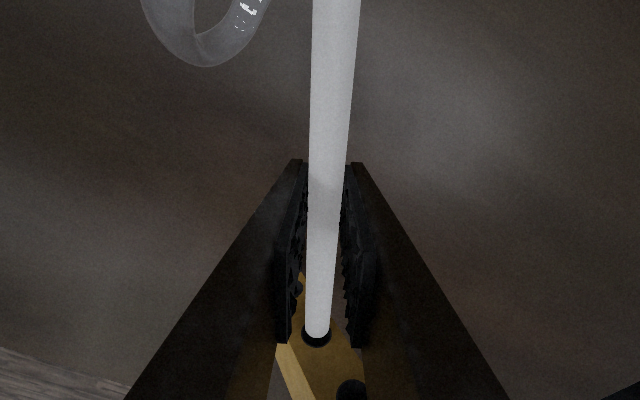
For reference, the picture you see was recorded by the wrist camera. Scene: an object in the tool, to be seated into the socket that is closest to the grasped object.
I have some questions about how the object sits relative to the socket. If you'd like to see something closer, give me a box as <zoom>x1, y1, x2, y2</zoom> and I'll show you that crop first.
<zoom>250, 250, 370, 370</zoom>
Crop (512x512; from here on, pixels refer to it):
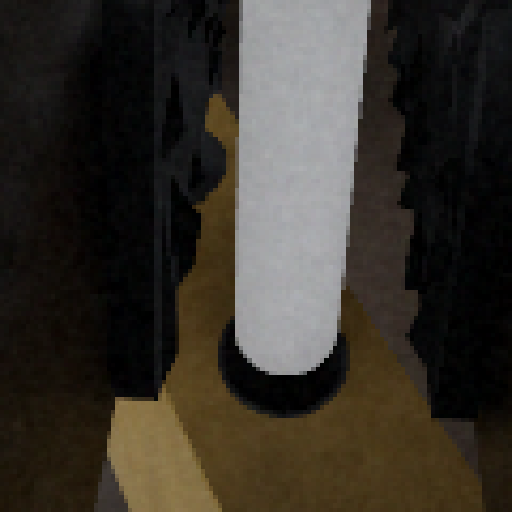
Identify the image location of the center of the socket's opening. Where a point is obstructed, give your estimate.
(283, 354)
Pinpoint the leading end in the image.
(285, 329)
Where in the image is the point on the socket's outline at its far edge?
(286, 301)
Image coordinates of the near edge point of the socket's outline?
(279, 412)
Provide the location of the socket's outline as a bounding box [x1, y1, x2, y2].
[223, 301, 343, 412]
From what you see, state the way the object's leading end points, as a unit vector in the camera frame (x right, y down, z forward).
[-0.04, 0.86, 0.52]
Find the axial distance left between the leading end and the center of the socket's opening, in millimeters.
1.9 mm
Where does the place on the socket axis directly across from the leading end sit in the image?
(283, 343)
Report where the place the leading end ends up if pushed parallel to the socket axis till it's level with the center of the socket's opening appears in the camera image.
(285, 340)
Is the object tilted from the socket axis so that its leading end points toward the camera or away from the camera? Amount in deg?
Away, 3.8°
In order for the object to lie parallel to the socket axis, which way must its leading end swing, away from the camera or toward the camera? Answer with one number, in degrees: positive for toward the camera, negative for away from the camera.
3.8
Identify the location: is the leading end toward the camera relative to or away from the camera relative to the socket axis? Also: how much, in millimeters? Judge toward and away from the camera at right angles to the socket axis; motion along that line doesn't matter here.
Away, 1.6 mm
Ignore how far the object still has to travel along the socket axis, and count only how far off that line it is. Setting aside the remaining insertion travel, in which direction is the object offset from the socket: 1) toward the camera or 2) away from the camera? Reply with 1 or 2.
2
